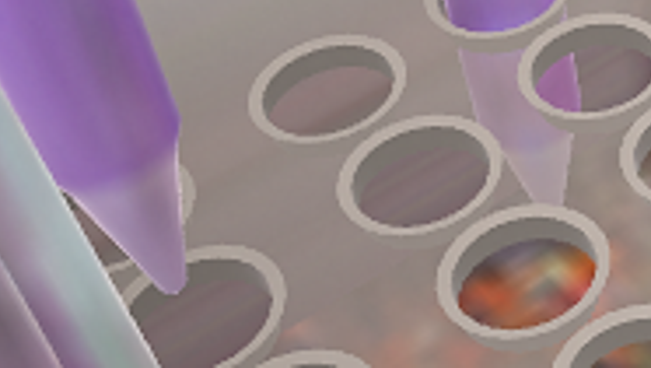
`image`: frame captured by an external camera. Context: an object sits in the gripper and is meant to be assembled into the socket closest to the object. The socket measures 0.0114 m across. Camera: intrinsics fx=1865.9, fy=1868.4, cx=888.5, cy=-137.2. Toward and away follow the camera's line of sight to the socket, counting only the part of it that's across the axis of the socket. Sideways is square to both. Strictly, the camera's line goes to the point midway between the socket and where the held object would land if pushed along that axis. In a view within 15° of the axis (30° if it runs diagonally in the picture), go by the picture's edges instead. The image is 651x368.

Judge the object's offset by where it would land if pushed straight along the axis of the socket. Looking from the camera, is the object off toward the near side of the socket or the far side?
Far side
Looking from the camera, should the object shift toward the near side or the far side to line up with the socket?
Near side
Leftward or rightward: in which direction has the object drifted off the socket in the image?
Leftward
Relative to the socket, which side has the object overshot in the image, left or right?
Left
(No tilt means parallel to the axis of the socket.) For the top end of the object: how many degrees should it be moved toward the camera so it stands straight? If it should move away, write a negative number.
+6.4°
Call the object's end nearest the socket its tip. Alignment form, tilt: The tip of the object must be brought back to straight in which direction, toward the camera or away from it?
The tip must be brought back 6.4° away from the camera.
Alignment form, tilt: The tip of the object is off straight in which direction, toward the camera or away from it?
The tip is off straight by 6.4° toward the camera.
